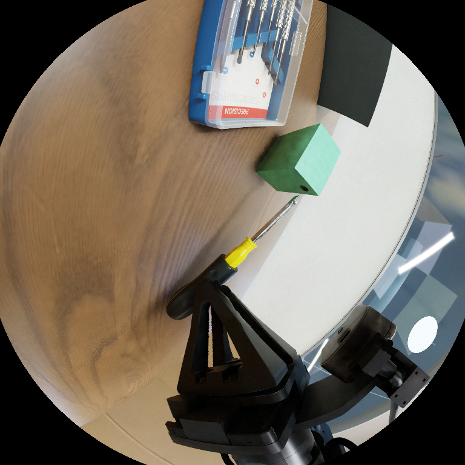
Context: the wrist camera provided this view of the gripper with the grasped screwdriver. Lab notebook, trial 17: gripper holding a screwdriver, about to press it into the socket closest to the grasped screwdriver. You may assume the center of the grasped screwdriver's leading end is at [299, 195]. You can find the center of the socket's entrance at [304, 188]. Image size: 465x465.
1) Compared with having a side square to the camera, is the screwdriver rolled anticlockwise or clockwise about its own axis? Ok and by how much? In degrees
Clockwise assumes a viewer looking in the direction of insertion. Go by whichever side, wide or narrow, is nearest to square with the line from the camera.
Can't tell exactly from this view: probably between 57° clockwise and 12° anticlockwise. A closer look or another angle would help.
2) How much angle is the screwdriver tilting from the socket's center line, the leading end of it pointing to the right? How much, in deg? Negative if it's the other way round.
+14
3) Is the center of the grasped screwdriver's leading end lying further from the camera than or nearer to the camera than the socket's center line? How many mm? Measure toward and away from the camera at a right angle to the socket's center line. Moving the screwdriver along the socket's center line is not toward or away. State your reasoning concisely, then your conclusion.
Leading end at [299, 195], socket at [304, 188]
Gap along the axis ≈ 6.8 mm
Pushed straight in, it lands at [303, 188]
Its miss has a component of 0.1 px nearer to the camera
Scale that way ≈ 0.53 px/mm
Offset = 0.1 / 0.53 = 0.2 mm
So: 0.2 mm nearer
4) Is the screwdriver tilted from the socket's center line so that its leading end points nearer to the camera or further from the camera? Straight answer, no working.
nearer
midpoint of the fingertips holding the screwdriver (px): [212, 288]
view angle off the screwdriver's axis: 75°
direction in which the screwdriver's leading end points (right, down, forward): [0.71, -0.69, -0.16]
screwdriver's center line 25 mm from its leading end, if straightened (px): [282, 224]
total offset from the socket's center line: 0.3 mm
